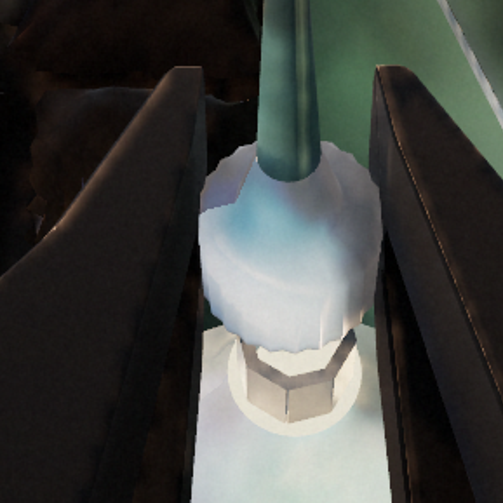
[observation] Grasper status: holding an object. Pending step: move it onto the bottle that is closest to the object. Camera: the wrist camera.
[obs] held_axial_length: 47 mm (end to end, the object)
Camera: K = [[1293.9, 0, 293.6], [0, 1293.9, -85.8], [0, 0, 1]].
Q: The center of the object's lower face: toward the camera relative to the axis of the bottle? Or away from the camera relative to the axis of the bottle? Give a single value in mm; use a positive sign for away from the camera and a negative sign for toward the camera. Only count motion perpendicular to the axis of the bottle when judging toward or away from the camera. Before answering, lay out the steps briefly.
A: Bottom at (290, 269), bottle at (296, 332)
Gap along the axis ≈ 19.3 mm
Pushed straight on, it lands at (286, 368)
Its miss has a component of 36.6 px toward the camera
Scale that way ≈ 9.29 px/mm
Offset = 36.6 / 9.29 = 3.9 mm
Final answer: -3.9
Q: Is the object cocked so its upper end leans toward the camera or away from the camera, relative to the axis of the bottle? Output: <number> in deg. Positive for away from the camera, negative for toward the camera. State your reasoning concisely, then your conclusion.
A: If it were straight, the object would be seen about 30° from end-on
It's seen about 29° from end-on
Its upper end leans 30 - 29 = 1° toward the camera, so its bottom points away from the camera
Final answer: -1
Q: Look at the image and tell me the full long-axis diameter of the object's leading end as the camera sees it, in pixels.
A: 182
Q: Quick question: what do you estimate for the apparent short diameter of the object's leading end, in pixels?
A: 165
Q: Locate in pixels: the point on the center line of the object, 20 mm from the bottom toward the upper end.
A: (288, 142)
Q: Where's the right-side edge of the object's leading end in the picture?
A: (381, 272)
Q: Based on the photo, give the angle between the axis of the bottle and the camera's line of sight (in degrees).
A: 27
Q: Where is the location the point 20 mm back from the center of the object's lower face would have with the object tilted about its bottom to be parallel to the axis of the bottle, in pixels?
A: (294, 138)
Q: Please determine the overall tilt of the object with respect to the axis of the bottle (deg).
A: 2
